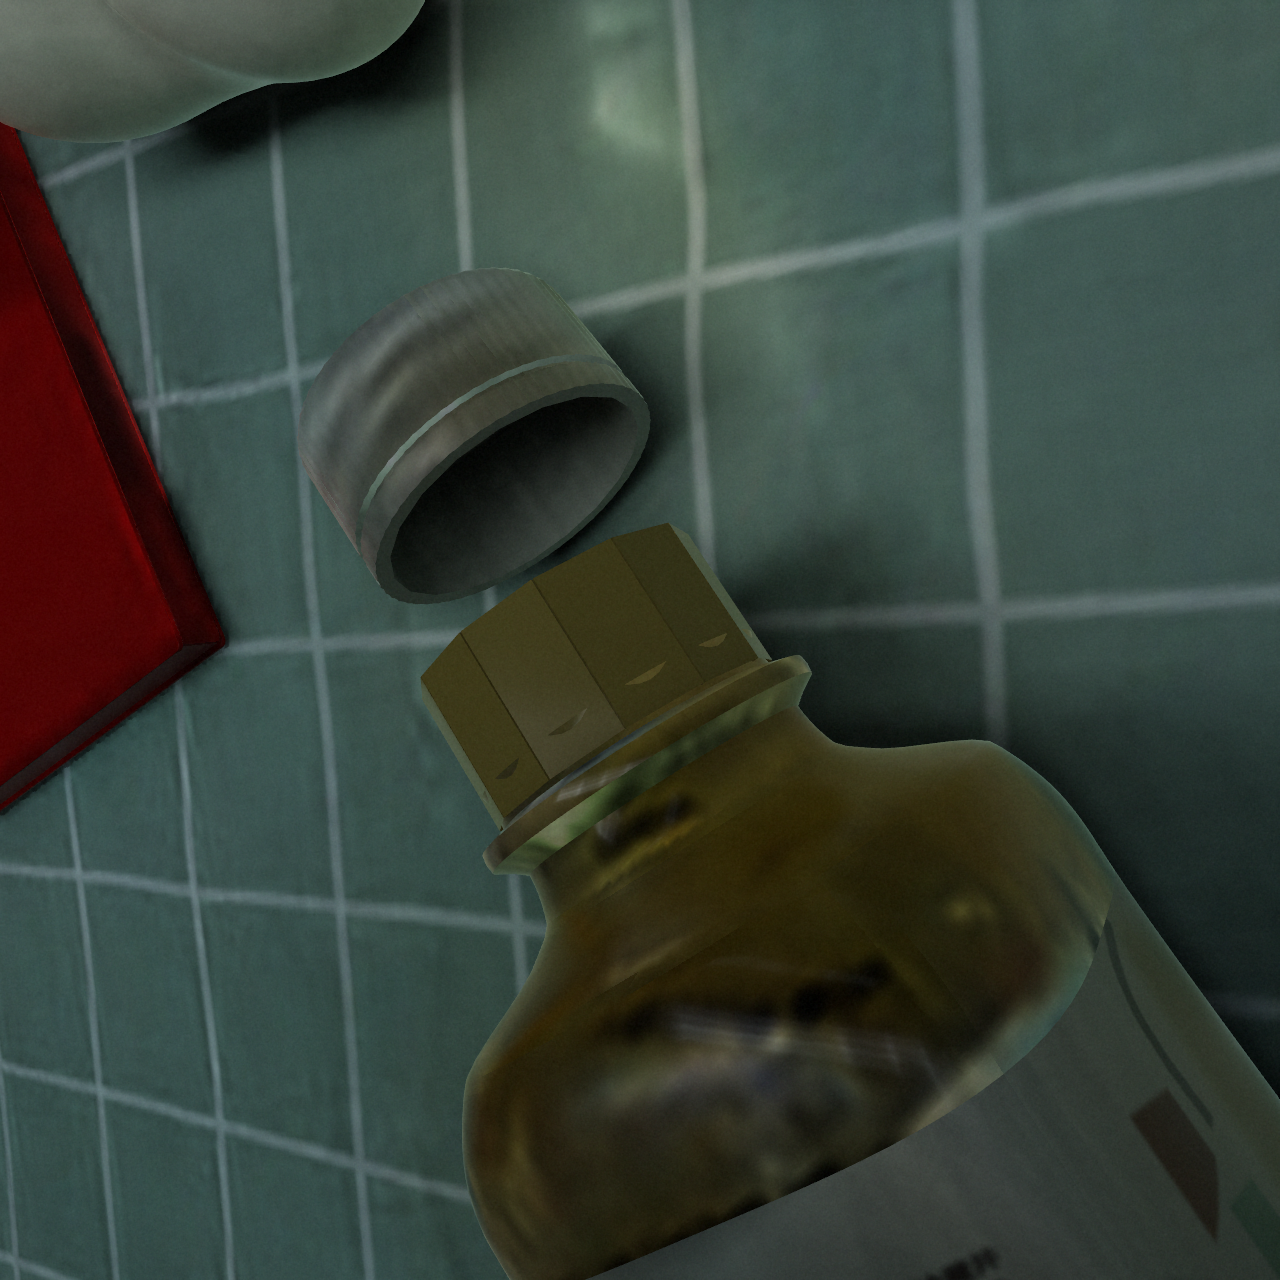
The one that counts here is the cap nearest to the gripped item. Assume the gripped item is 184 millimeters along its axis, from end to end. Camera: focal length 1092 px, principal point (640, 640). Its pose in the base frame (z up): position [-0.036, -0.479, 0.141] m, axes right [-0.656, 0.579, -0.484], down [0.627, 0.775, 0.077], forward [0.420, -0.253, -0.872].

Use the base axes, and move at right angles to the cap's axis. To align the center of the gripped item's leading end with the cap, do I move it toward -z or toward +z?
-z

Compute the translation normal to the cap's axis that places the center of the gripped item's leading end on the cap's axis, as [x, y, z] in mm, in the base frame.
[1.0, 0.2, -11.4]

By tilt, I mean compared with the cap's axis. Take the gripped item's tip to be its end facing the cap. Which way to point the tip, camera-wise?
Away from the camera.

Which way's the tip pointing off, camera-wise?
Toward the camera.

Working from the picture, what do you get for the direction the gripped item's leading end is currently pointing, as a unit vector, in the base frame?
[-0.09, -1.00, 0.03]

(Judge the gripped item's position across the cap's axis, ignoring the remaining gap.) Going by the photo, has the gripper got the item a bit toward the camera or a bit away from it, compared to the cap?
A bit toward the camera, 10.6 mm.

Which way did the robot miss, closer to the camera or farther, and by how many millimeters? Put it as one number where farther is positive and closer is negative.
-10.6 mm

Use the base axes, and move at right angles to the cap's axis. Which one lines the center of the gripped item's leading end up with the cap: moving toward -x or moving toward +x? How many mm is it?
+x, 1.0 mm

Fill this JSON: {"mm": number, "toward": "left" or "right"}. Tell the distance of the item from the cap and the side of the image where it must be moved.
{"mm": 4.5, "toward": "right"}

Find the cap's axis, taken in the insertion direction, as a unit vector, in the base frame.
[0.00, -1.00, -0.02]

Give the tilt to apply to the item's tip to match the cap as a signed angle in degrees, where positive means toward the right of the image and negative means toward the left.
-3°

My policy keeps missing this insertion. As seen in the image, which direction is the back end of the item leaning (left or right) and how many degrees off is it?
Left, 3 degrees

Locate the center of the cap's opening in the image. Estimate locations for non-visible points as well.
(519, 501)

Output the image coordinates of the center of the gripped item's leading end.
(556, 616)

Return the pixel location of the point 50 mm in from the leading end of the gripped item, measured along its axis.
(798, 1004)

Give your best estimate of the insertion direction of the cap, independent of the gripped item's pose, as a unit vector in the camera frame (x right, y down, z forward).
[-0.57, -0.78, 0.27]

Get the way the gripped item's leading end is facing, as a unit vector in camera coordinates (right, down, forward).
[-0.53, -0.83, 0.19]

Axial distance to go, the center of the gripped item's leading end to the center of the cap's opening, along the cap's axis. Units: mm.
19.3 mm

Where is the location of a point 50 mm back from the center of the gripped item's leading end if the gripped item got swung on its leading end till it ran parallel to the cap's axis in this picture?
(824, 993)

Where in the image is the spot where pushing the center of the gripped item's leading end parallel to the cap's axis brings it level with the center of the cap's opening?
(467, 491)
